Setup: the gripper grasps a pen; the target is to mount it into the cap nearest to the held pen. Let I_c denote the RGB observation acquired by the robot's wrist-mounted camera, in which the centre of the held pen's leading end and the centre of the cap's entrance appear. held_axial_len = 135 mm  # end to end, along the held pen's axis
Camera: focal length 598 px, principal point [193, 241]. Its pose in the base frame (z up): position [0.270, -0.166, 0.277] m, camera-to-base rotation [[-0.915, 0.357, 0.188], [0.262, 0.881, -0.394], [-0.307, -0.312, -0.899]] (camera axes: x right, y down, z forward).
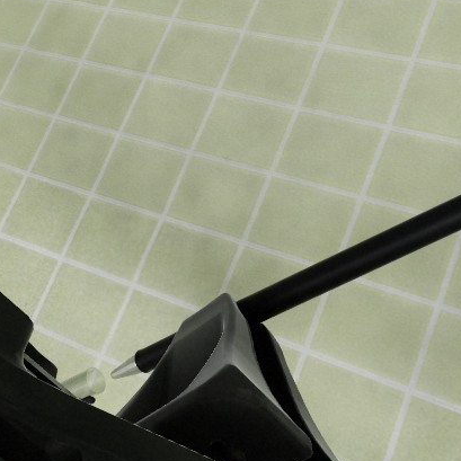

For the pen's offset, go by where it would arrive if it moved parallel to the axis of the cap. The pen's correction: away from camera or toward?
Toward the camera.
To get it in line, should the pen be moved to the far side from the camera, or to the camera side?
To the camera side, 8 mm.
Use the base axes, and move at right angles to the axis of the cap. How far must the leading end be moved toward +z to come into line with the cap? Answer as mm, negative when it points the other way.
8
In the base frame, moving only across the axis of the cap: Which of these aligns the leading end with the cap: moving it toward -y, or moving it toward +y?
+y
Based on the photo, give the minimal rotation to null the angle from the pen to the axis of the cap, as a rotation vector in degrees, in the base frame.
[0, -5, 1]
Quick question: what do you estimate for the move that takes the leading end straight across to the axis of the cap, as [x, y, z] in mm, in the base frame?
[2.4, 1.4, 7.6]
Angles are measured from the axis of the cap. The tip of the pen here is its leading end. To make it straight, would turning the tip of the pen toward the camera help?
Yes
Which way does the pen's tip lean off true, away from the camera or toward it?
Away
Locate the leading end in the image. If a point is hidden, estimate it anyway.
[113, 375]
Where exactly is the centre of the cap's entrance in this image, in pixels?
[95, 380]
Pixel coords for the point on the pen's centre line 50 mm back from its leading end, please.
[219, 326]
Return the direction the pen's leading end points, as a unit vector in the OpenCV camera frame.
[-0.74, 0.43, 0.52]
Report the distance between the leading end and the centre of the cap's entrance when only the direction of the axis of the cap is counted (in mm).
1 mm
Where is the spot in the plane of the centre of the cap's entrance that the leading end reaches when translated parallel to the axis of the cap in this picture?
[110, 376]
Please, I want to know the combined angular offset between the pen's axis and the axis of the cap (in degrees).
4.8°
